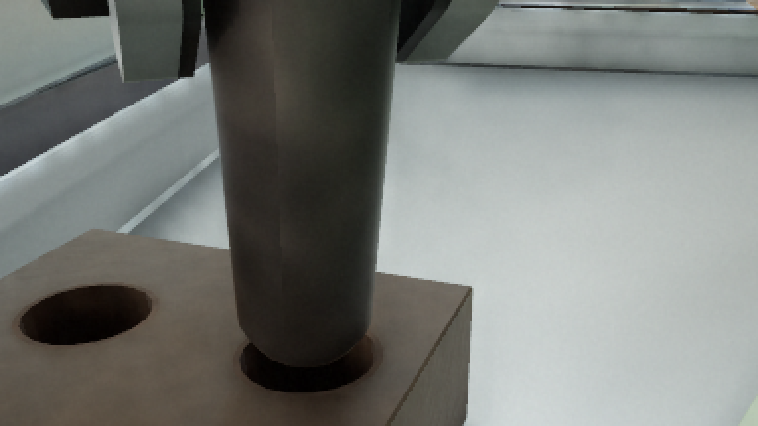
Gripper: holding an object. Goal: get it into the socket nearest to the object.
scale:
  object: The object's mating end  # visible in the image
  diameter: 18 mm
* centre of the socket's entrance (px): (308, 354)
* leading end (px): (305, 326)
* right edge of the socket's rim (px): (376, 349)
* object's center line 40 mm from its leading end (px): (303, 41)
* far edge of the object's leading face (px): (303, 285)
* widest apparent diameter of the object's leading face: 121 px
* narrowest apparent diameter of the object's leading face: 85 px
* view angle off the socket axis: 58°
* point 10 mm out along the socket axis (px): (303, 290)
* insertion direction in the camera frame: [-0.01, 0.85, 0.53]
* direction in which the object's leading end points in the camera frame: [-0.11, 0.67, 0.73]
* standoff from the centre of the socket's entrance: 4.6 mm
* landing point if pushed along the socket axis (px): (308, 354)
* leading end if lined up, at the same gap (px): (306, 326)
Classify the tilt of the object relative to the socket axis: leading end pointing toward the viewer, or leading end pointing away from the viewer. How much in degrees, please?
away, 16°
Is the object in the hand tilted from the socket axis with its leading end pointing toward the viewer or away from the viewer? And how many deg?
away, 16°
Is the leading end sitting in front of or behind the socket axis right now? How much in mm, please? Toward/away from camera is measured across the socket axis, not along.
0.0 mm
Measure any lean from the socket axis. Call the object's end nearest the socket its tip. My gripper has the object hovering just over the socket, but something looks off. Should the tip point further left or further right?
Further right.
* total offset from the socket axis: 0.1 mm
